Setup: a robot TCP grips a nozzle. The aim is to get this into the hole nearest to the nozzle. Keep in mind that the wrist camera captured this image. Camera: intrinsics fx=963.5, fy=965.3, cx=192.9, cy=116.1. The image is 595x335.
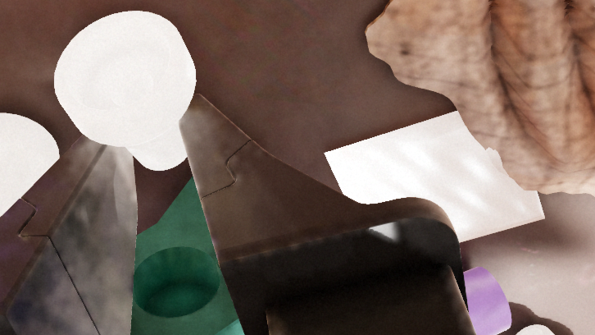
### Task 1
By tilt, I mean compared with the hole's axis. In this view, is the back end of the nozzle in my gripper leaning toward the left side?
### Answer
Yes
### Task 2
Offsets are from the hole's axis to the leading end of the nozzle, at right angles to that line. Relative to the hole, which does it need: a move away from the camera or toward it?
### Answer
toward
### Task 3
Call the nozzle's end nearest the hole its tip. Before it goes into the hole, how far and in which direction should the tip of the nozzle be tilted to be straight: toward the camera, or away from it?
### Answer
14° toward the camera
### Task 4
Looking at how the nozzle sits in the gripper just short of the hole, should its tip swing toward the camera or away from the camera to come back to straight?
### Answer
Its tip should swing 14° toward the camera.
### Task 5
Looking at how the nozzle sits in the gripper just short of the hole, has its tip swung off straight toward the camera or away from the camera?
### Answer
Its tip has swung 14° away from the camera.
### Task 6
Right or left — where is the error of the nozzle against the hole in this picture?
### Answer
Right
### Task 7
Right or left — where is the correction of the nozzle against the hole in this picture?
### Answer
Left
